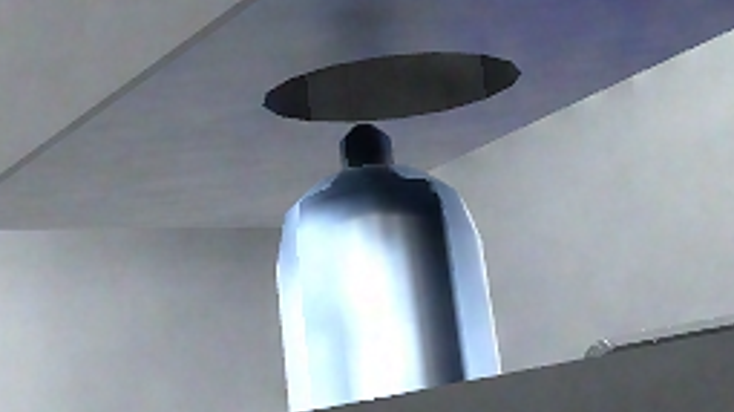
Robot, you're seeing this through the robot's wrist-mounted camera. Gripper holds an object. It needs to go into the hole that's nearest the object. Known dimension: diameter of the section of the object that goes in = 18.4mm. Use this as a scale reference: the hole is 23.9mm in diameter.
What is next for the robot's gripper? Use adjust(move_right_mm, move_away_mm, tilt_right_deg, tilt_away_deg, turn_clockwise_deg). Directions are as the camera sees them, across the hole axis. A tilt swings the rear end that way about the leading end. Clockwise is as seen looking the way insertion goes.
adjust(3.1, 2.2, -1, 10, 0)
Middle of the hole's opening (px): [392, 89]
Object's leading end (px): [362, 127]
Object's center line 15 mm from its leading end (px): [382, 282]
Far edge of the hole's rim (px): [394, 119]
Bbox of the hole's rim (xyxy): [263, 52, 518, 122]
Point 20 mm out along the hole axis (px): [417, 302]
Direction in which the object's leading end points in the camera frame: [-0.12, -0.90, 0.42]
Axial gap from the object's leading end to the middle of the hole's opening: 3.8 mm
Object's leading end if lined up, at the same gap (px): [396, 128]
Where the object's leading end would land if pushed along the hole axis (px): [358, 87]
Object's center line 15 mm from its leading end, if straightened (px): [381, 289]
